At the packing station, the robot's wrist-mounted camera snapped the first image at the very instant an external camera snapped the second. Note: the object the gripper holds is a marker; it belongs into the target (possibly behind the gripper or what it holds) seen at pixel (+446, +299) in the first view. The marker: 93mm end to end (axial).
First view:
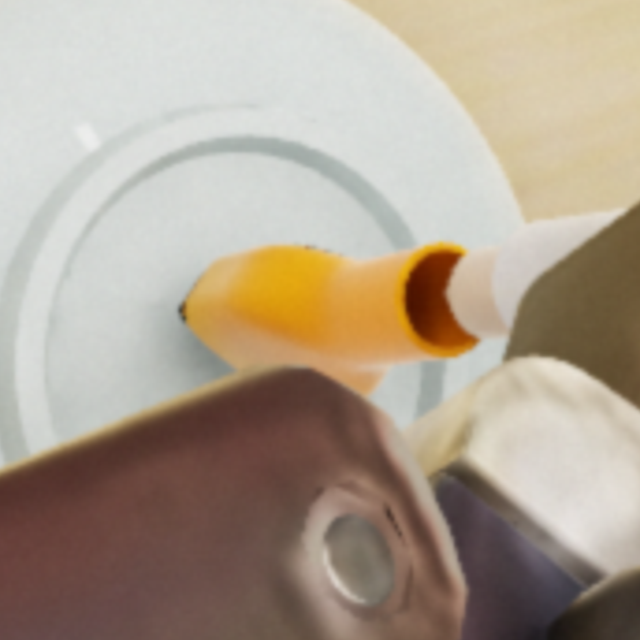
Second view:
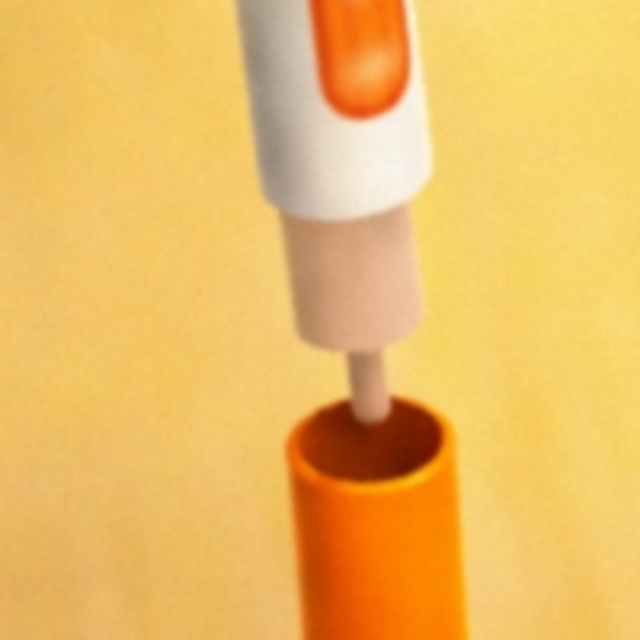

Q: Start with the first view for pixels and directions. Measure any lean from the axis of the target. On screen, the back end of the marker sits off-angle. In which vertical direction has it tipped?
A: Down
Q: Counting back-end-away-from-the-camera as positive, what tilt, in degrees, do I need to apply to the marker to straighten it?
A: 3 degrees
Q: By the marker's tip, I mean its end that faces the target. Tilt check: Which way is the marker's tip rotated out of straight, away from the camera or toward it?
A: The tip is rotated 3° away from the camera.
